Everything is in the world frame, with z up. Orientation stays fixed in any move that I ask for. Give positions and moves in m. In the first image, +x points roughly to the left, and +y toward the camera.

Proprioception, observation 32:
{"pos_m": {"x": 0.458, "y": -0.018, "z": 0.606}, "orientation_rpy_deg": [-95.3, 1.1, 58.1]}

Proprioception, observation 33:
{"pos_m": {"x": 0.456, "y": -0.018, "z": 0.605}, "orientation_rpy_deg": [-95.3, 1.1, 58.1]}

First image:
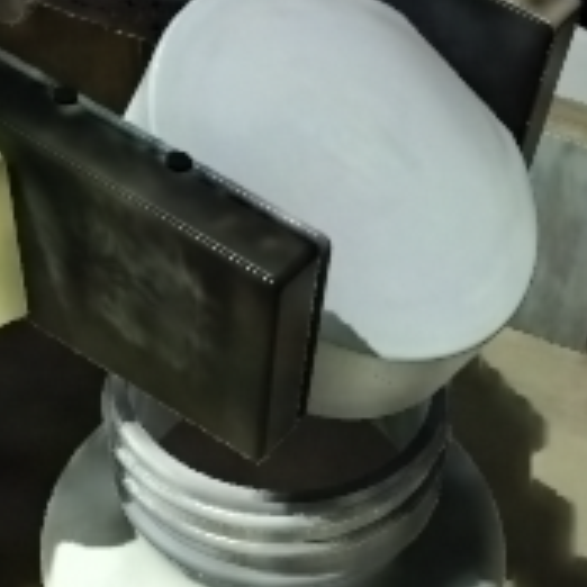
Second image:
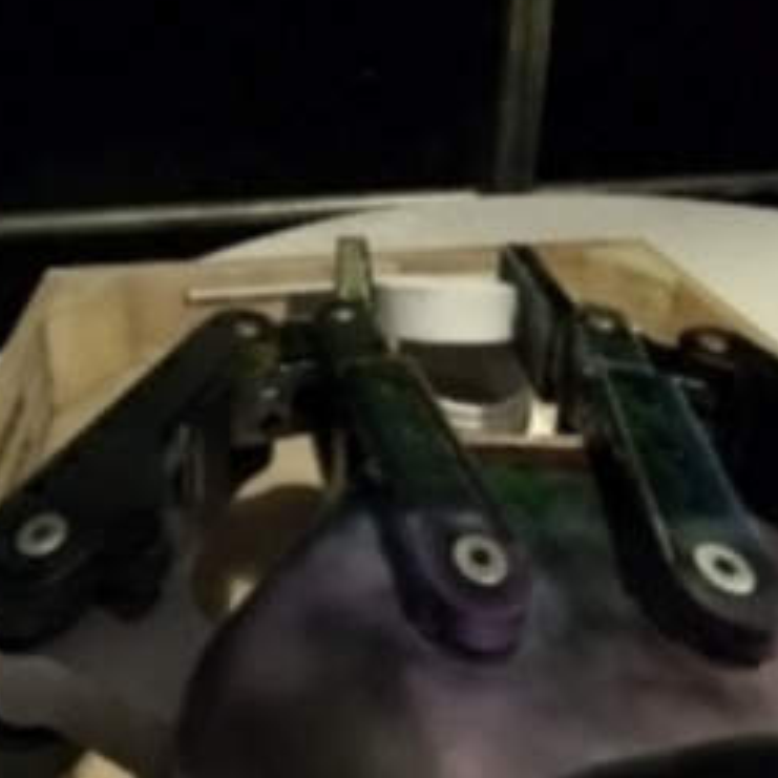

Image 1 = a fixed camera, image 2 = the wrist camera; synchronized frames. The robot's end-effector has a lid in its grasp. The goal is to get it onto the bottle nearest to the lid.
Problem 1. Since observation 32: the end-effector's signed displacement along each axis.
{"x": -0.002, "y": 0.000, "z": -0.001}
